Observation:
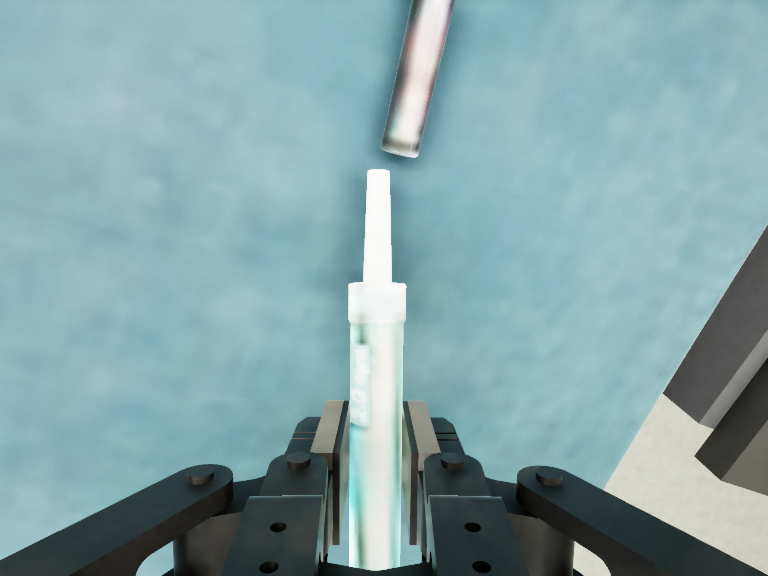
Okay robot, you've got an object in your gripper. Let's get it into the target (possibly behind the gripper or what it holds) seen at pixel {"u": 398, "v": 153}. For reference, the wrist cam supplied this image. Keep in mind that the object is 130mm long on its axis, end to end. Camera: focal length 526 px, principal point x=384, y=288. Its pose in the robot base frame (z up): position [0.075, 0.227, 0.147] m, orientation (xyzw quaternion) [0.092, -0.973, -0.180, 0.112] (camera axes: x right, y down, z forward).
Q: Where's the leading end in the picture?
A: x=378, y=170
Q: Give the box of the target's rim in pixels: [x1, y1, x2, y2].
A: [383, 149, 414, 157]
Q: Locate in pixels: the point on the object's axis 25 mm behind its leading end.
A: x=377, y=262
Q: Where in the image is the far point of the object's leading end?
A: x=379, y=172
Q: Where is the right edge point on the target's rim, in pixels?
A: x=414, y=157
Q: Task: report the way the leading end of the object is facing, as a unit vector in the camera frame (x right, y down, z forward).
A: [0.01, -1.00, -0.07]
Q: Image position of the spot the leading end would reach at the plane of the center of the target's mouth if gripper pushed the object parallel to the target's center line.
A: x=382, y=152
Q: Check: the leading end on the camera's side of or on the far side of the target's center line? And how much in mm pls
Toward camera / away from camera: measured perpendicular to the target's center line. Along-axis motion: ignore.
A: Hard to tell from this view: probably between 16 mm to the camera's side and 3 mm to the camera's side. I'd look again from closer, or from another side.
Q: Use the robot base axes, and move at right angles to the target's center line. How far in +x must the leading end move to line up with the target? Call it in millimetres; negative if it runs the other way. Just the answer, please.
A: -6
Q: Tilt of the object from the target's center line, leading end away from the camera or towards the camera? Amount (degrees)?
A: 16° away
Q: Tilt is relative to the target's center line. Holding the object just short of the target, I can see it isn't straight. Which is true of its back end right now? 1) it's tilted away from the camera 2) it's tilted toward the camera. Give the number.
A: 2
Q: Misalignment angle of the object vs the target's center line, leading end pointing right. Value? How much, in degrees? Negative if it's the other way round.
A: -12
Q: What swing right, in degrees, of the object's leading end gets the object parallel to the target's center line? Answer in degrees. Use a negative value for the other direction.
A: 12
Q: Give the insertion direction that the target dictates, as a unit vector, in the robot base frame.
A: [0.00, -1.00, 0.00]
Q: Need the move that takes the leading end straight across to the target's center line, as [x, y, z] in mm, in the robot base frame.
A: [-6.2, 0.0, -7.5]
